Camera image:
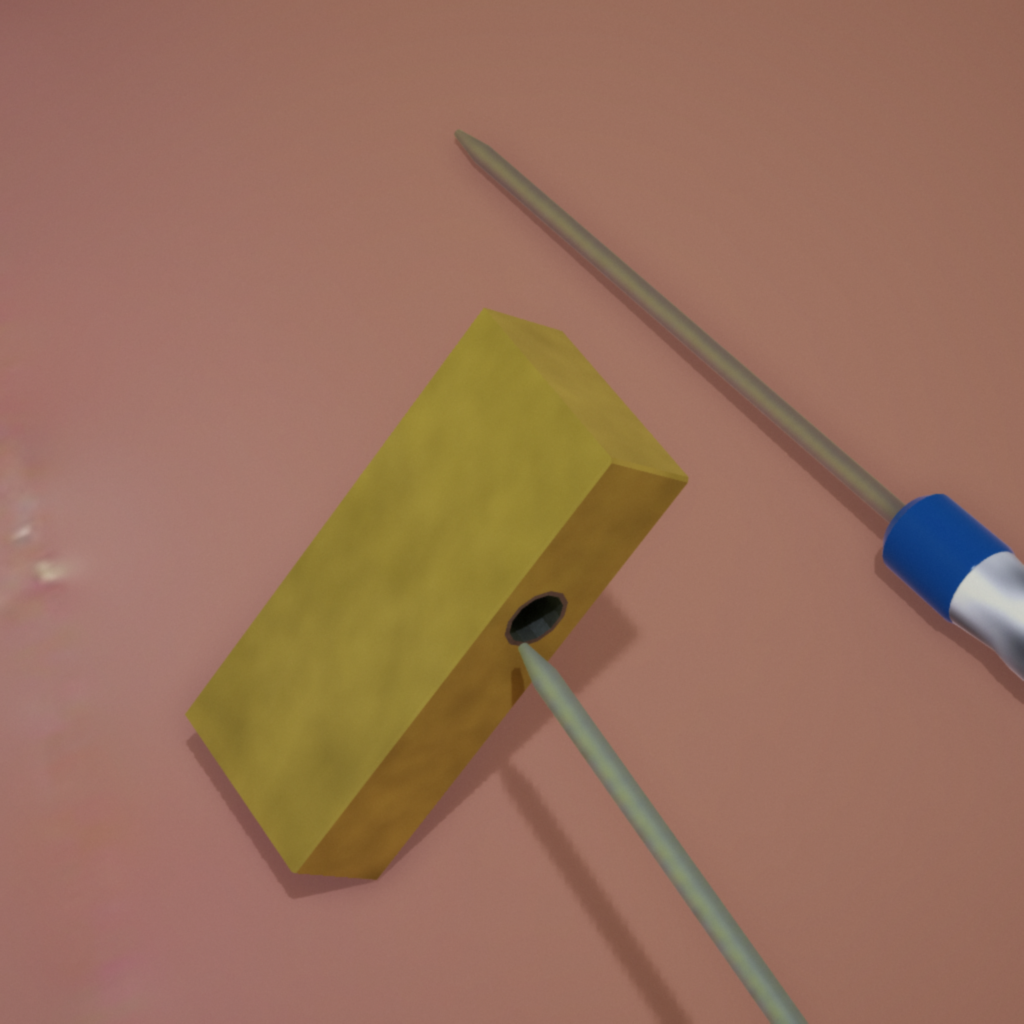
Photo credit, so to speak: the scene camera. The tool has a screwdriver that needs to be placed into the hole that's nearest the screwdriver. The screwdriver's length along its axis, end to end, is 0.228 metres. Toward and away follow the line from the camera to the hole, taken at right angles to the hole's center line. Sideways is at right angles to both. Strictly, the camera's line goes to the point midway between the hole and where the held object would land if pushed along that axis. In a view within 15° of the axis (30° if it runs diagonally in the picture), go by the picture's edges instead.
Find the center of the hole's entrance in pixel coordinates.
(536, 618)
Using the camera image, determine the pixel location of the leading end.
(522, 646)
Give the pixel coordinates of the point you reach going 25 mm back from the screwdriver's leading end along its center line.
(607, 765)
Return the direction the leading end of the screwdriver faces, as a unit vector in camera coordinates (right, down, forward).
[-0.47, -0.65, 0.60]
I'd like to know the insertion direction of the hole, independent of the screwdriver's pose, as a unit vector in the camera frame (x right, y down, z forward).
[-0.52, -0.65, 0.56]
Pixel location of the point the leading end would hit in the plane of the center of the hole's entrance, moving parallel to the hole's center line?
(510, 630)
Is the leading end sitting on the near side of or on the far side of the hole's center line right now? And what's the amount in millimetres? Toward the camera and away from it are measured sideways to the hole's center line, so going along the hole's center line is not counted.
2.0 mm to the near side
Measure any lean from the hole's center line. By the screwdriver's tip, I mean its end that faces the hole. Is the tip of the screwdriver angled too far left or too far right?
Too far right
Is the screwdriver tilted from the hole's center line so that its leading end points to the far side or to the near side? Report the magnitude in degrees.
3 deg to the far side
